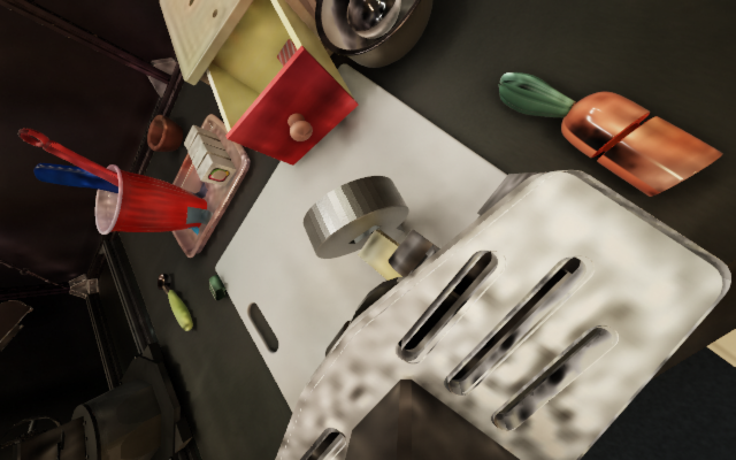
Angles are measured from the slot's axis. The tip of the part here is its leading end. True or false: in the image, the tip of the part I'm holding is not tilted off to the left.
False

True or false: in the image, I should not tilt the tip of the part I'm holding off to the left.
True

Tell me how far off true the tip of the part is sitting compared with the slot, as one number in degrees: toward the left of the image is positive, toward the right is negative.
24°
